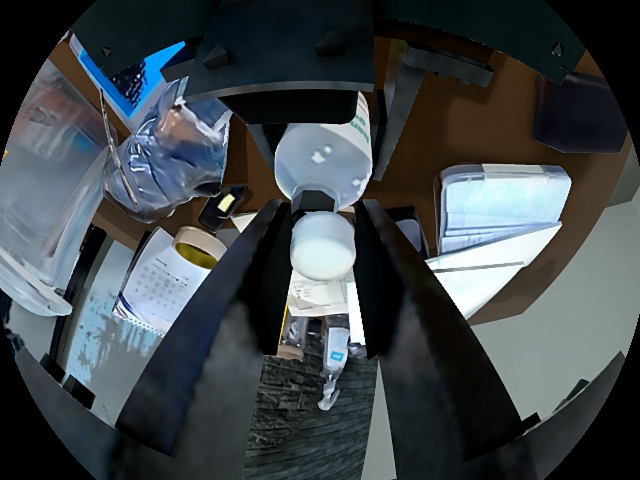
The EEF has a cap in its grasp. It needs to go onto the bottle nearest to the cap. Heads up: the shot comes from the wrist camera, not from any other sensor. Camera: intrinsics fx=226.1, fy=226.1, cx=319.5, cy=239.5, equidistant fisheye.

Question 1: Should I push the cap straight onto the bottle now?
No. Tilt the cap's tail end 4.0° left and 17.0° away from the camera, pivoting on its leading end. Shift the cap 4.9 mm left and 0.9 mm towards the camera. Then push it straight on.
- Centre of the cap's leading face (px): [322, 236]
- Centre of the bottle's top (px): [311, 223]
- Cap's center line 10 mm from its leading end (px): [322, 256]
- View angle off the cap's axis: 39.5°
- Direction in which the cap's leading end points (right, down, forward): [0.02, -0.65, 0.76]
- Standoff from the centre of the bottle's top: 4.0 mm
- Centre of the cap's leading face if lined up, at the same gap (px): [309, 232]
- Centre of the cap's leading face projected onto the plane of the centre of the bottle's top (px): [324, 227]
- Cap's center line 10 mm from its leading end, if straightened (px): [319, 261]
